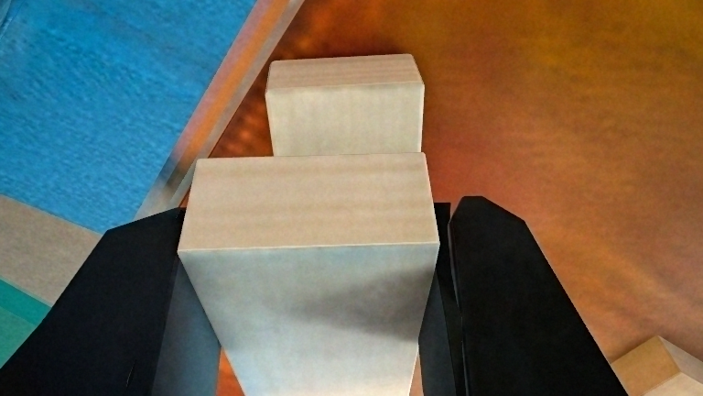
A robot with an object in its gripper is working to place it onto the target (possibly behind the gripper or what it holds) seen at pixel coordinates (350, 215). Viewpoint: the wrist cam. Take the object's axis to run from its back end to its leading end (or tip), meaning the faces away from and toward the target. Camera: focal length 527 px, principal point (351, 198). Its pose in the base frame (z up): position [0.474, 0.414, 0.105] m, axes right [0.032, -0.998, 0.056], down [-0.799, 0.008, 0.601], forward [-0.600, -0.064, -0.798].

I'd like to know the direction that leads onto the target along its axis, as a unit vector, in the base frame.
[0.00, 0.00, -1.00]
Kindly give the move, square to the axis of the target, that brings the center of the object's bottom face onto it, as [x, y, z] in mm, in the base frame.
[-6.9, -6.3, 0.0]
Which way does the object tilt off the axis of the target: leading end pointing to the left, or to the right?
Right
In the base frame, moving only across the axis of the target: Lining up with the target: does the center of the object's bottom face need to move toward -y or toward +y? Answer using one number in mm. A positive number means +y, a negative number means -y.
-6.3
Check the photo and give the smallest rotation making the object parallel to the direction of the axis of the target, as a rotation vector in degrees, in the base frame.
[1, 13, 0]
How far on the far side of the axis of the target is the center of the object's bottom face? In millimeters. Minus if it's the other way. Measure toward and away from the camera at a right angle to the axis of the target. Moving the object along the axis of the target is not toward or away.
-7.2
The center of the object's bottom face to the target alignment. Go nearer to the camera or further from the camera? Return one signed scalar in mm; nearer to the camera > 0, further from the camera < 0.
-7.2
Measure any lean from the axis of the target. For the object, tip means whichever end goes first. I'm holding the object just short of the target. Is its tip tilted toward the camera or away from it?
Toward the camera.
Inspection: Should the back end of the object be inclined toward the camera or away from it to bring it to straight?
The back end should be inclined 13° toward the camera.
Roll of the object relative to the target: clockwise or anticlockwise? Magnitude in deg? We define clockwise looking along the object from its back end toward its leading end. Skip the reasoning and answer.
Clockwise, 1 deg
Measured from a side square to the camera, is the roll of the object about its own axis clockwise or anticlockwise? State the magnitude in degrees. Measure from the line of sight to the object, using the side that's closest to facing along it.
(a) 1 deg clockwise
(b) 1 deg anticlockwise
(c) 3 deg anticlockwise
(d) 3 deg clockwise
c
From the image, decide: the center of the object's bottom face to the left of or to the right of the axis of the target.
Left
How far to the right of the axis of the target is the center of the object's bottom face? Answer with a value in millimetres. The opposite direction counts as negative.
-5.9
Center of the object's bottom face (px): (323, 278)
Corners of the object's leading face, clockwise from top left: (196, 157), (425, 150), (398, 349), (263, 353)
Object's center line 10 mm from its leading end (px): (323, 332)
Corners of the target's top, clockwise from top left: (261, 90), (426, 81), (414, 306), (295, 314)
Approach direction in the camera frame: [-0.06, -0.60, 0.80]
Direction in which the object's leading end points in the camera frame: [-0.03, -0.77, 0.64]
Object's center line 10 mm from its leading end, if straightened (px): (324, 324)
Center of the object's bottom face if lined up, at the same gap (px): (358, 304)
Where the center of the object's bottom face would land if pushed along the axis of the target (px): (321, 190)
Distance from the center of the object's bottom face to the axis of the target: 9.3 mm
